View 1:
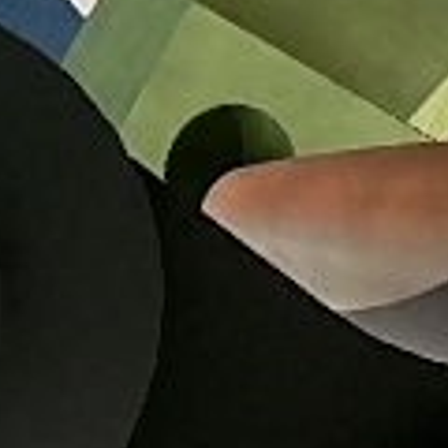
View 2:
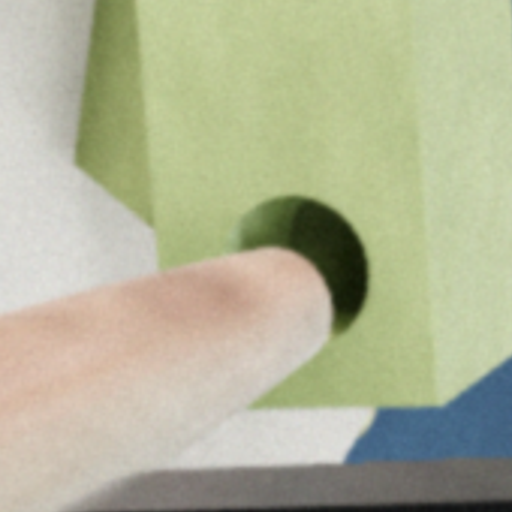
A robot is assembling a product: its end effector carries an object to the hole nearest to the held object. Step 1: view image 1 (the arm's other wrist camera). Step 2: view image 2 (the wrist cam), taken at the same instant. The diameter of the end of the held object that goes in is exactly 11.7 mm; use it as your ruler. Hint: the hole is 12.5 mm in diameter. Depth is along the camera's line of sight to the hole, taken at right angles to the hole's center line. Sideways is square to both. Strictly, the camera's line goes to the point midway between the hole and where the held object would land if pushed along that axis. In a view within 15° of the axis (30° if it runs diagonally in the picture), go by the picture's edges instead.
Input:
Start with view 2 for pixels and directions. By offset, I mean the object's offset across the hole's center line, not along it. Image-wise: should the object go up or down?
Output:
Up
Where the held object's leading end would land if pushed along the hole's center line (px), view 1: (207, 199)
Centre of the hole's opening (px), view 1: (231, 172)
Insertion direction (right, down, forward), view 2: [0.31, -0.16, 0.94]
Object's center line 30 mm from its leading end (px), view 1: (373, 238)
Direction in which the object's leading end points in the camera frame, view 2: [0.41, -0.19, 0.89]
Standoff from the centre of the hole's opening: 12.2 mm
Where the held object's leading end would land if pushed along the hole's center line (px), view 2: (332, 280)
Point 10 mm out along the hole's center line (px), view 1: (263, 187)
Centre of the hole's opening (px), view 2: (294, 272)
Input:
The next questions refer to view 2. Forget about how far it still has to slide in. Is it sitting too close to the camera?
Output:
Yes
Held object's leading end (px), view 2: (284, 304)
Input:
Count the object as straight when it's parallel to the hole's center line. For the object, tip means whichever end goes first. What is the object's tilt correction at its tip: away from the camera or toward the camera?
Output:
The tip needs 7° away from the camera.
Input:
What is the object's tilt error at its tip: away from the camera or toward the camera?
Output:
The tip is off by 7° toward the camera.
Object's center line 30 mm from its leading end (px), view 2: (95, 390)
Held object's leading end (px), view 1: (246, 220)
